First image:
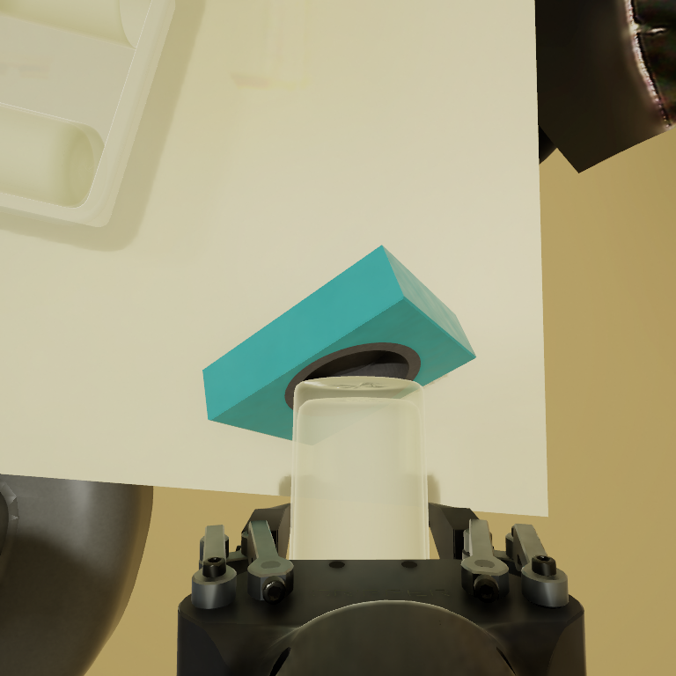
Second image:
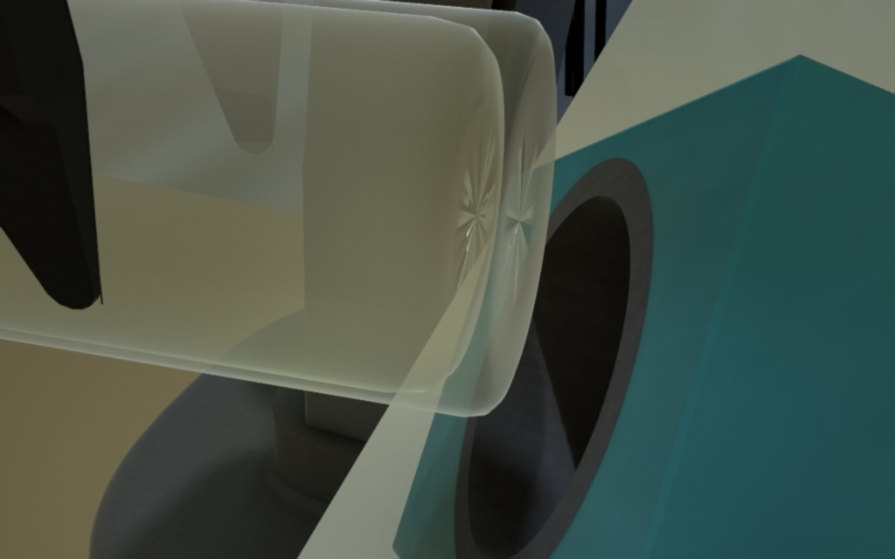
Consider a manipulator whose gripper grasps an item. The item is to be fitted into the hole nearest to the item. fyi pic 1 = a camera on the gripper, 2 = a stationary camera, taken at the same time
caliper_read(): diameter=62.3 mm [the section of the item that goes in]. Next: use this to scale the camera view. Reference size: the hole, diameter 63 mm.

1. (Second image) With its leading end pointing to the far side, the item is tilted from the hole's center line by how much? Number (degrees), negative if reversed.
-23
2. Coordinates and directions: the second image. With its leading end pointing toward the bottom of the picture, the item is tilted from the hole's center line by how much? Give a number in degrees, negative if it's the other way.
-11
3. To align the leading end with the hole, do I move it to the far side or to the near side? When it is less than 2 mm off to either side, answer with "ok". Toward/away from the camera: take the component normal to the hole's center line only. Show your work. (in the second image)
The second image: leading end at [527, 221], hole at [539, 373]
The first image: leading end at [358, 383], hole at [353, 383]
Let g be the gap along the axis, d the offset away from the second image's camera, and s the offset downward in the second image
s ≈ -22.4 mm
In the second image it looks 9.0 mm out along the axis: 0.95 g + 0.3 d + 0.02 s = 9.0
In the first image it looks 2.2 mm across the axis (right is positive): -0.93 d + 0.36 s = 2.2
Solving: g = 13.4 mm, d = -11.0 mm
=> Far side
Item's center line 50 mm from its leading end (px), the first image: [358, 491]
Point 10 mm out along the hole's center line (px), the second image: [485, 355]
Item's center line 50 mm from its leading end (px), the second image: [228, 183]
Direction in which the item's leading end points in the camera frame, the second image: [0.97, 0.14, -0.21]
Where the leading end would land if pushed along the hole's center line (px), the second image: [605, 249]
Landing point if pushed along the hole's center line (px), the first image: [351, 360]
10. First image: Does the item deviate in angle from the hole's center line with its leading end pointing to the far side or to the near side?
Near side
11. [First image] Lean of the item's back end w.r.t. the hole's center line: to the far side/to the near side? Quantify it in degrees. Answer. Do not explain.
Far side, 19°
